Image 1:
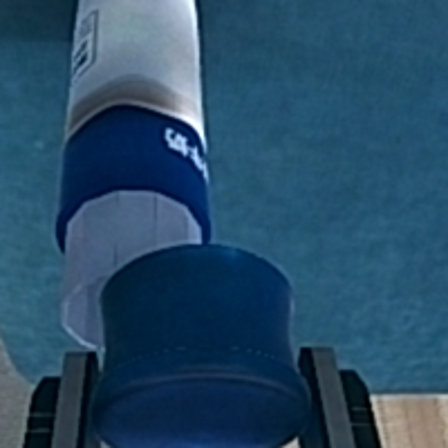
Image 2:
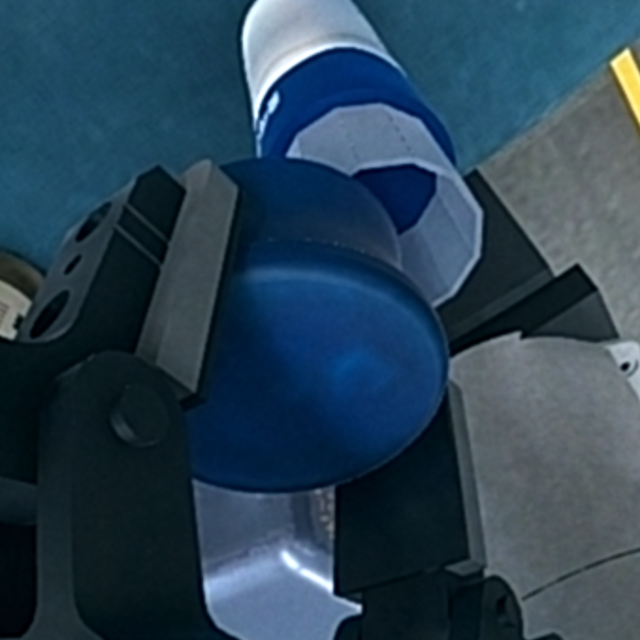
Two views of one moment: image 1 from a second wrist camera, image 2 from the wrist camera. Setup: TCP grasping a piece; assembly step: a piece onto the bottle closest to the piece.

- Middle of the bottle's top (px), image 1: (132, 317)
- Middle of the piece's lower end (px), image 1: (196, 306)
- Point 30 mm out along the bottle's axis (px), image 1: (132, 418)
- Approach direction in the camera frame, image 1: [-0.01, -0.84, 0.54]
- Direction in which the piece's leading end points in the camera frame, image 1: [0.00, -0.84, 0.55]
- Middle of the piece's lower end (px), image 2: (271, 272)
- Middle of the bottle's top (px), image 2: (387, 248)
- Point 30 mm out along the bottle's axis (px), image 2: (426, 347)
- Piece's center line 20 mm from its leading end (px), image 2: (278, 345)
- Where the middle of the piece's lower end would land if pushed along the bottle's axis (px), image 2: (268, 246)
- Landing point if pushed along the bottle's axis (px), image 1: (194, 278)
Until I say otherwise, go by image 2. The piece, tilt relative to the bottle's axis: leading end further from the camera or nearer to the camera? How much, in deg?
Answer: 0.9° nearer
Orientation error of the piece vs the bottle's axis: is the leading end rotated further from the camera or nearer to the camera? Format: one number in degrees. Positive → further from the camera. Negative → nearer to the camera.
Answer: -0.9
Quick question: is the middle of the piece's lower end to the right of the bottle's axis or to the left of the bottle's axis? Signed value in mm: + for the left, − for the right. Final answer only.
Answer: 22
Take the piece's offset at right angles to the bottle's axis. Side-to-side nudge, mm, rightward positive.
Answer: 22 mm
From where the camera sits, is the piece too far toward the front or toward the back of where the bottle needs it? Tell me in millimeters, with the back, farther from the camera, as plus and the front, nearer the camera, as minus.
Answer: -7 mm
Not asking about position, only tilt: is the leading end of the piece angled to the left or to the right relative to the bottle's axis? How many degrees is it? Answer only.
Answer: 0.3° right
